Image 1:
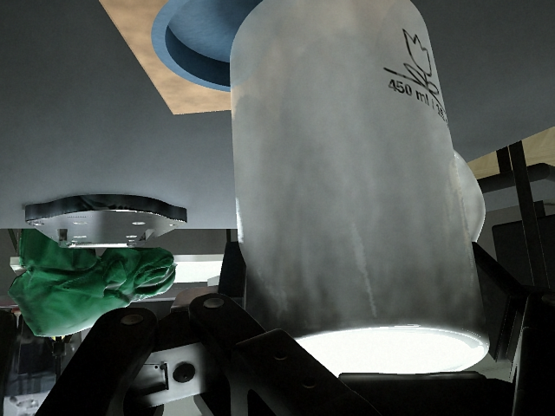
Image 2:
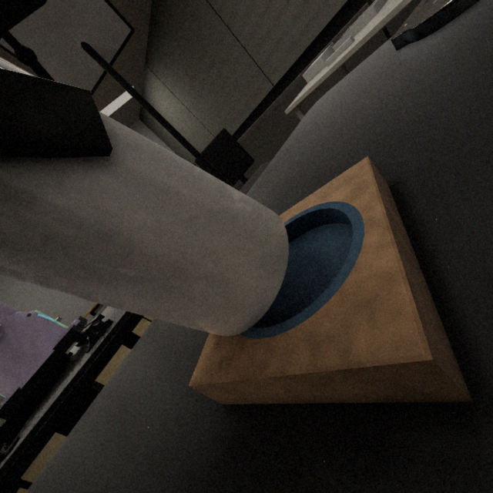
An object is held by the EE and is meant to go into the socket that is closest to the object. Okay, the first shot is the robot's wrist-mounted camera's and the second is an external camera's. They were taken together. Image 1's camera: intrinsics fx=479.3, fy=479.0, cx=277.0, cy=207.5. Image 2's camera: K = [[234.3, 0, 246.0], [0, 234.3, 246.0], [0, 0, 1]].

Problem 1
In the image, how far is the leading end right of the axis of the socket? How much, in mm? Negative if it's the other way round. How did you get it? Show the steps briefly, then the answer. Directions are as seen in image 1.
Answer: Leading end at [327, 64], socket at [264, 44]
Gap along the axis ≈ 14.5 mm
Pushed straight in, it lands at [324, 34]
Its miss has a component of 61.1 px right
Scale that way ≈ 2.25 px/mm
Offset = 61.1 / 2.25 = 27.2 mm
=> +27.2
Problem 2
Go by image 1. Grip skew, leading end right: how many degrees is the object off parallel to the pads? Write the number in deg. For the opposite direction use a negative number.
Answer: 0
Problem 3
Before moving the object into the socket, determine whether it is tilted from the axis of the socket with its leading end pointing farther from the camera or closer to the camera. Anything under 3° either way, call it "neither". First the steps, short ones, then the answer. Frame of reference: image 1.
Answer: If it were straight, the object would be seen about 62° from end-on
It's seen about 41° from end-on
Its back end leans 62 - 41 = 21° closer to the camera, so its leading end points farther from the camera
=> Farther
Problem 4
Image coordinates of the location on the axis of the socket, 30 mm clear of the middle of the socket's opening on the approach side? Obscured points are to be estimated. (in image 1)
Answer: [268, 106]
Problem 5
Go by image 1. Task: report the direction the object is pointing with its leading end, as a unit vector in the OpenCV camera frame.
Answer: [-0.03, -0.84, 0.54]
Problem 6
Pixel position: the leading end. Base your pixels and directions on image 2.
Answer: [237, 267]
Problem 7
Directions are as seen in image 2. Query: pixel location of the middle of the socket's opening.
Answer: [284, 262]
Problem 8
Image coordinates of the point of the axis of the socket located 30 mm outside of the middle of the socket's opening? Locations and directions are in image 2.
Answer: [250, 229]
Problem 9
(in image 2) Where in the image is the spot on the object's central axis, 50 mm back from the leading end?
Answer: [165, 237]
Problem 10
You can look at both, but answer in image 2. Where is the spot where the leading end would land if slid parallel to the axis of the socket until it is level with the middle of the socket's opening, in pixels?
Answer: [253, 280]
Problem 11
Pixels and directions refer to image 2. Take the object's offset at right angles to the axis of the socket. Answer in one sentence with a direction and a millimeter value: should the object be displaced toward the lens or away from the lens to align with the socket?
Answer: It should be displaced 15.9 mm toward the lens.
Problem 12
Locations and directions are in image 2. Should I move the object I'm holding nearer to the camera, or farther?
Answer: I should move it nearer.
